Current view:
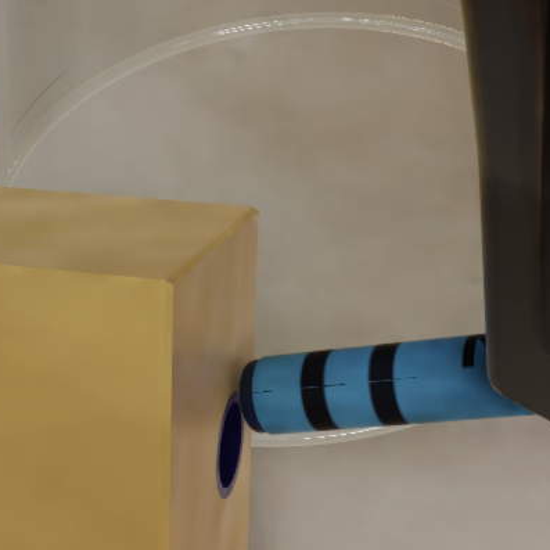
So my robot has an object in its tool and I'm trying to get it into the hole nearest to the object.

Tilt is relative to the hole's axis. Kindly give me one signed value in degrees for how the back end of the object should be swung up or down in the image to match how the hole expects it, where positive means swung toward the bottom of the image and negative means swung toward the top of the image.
+10°
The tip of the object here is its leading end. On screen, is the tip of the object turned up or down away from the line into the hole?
down
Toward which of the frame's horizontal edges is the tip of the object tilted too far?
Toward the bottom edge
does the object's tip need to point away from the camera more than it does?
no
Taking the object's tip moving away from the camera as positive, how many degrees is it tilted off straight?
14°
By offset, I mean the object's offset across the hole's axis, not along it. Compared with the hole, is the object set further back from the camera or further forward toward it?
Further back
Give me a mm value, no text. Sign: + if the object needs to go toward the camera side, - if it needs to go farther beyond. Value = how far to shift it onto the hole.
1
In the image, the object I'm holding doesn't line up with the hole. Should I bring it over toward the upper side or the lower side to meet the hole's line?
lower
